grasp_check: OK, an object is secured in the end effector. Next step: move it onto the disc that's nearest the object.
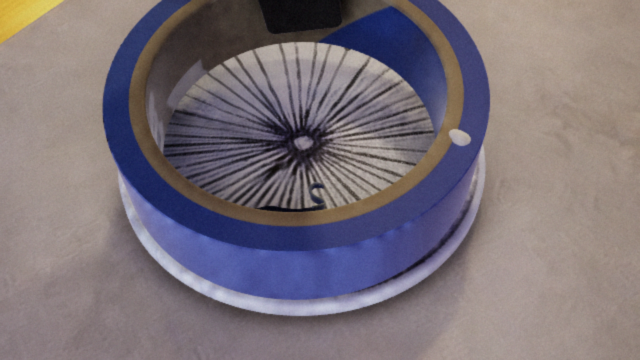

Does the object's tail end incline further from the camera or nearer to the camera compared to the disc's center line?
Nearer
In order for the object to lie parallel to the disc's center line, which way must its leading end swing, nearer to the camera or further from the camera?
Nearer
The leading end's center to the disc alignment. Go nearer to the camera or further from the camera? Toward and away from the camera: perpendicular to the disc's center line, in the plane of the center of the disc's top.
Further
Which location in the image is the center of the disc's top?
(302, 144)
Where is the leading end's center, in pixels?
(299, 140)
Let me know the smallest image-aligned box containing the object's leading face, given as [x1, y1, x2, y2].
[124, 18, 474, 299]
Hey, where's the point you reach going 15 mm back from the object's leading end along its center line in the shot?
(297, 105)
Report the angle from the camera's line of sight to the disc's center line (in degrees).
43
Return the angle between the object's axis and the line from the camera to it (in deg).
37
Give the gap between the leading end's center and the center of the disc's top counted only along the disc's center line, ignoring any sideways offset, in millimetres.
6.6
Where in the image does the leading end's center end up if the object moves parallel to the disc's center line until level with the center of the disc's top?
(299, 156)
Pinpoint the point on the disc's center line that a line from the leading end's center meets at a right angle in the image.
(302, 128)
